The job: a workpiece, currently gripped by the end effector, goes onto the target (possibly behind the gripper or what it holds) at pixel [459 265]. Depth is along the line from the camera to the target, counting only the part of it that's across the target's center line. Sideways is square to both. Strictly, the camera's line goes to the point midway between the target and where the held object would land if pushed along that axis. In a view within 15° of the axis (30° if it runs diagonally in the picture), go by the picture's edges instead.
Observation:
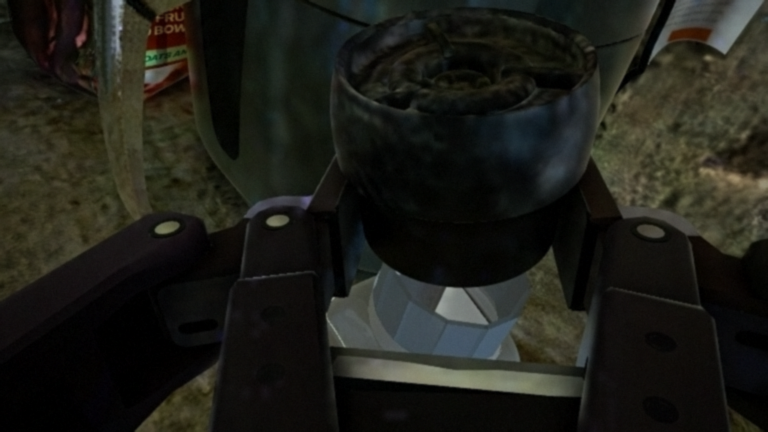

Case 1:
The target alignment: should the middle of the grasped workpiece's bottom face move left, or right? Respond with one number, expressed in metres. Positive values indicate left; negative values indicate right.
-0.006

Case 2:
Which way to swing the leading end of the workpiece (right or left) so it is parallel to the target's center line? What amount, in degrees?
left, 15°

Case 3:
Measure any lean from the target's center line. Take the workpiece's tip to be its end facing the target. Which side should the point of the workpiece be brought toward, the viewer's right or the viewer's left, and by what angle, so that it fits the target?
The viewer's left, 15°

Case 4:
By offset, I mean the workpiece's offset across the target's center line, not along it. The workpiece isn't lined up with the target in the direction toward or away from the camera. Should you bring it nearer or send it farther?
Farther

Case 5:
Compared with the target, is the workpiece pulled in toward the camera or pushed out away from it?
Pulled in

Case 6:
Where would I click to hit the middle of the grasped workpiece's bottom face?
(456, 217)

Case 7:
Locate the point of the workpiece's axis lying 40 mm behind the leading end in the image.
(462, 62)

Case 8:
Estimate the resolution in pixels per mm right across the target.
3.7

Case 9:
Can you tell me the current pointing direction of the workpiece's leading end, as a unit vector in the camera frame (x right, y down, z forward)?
[0.07, 0.74, 0.66]

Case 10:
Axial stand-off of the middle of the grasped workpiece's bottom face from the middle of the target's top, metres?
0.019 m

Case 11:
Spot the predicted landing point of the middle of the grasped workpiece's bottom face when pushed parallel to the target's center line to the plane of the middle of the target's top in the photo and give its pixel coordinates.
(435, 266)
